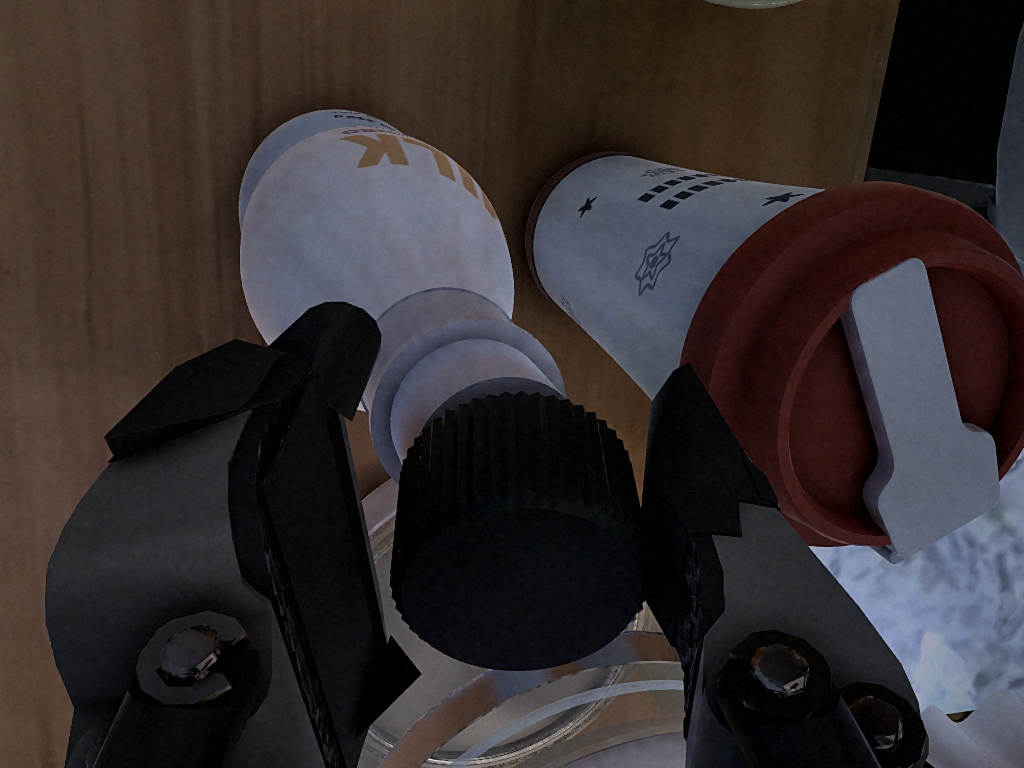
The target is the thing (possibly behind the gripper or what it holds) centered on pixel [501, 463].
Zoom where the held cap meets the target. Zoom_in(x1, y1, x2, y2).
zoom_in(330, 280, 690, 640)
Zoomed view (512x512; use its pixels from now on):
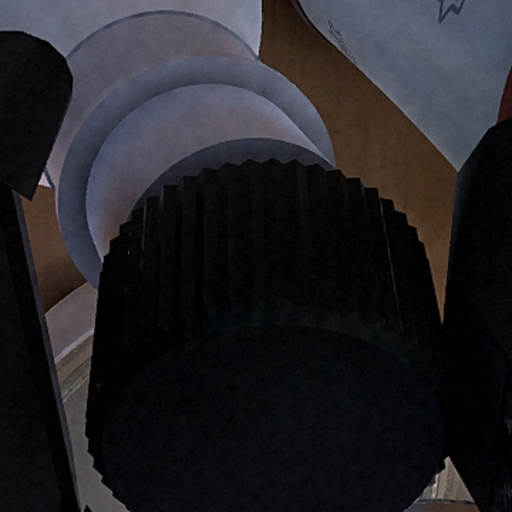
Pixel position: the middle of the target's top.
[243, 260]
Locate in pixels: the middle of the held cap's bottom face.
[265, 290]
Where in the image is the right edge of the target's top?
[367, 245]
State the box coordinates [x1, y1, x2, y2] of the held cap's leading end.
[99, 158, 430, 404]
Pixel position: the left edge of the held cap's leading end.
[99, 284]
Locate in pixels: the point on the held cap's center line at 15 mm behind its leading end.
[271, 408]
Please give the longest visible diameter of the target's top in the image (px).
261 px
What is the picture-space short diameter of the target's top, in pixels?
227 px
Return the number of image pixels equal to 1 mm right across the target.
9.7
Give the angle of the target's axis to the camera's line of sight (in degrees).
30°
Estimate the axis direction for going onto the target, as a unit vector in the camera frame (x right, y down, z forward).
[-0.28, -0.34, 0.90]
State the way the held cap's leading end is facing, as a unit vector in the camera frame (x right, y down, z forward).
[-0.03, -0.59, 0.81]
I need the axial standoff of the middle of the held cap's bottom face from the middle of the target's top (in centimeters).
0.7 cm
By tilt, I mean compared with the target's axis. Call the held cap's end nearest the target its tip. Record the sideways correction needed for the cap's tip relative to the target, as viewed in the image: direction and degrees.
Left, 14°
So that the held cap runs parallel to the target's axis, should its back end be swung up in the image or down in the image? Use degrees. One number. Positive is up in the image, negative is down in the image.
15
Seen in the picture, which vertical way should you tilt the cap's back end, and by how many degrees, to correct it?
Up, 15°
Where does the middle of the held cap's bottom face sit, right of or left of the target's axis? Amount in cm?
0.0 cm
